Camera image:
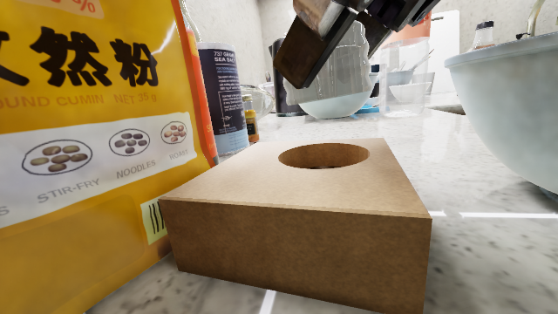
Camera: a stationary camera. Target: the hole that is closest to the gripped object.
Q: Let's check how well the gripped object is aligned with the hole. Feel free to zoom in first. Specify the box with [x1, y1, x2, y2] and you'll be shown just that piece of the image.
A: [220, 20, 400, 200]
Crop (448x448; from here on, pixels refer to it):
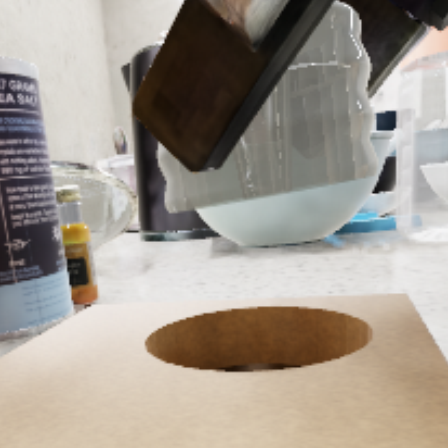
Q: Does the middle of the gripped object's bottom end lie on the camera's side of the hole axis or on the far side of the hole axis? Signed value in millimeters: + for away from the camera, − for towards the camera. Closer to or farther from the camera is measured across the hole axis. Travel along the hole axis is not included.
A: 16.1
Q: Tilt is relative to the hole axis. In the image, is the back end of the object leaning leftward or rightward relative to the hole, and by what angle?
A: Leftward, 5°
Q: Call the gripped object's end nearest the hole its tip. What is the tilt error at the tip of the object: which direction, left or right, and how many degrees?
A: Right, 5°
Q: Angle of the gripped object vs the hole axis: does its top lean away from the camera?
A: Yes
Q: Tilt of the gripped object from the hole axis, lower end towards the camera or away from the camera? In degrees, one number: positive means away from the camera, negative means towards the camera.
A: -2
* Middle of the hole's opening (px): (254, 332)
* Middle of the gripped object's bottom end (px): (267, 196)
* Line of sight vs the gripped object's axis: 89 degrees
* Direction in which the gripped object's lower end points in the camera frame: [0.18, 0.96, 0.23]
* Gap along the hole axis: 29.4 mm
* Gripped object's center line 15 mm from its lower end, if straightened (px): (264, 129)
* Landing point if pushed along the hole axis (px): (272, 314)
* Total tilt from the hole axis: 5 degrees
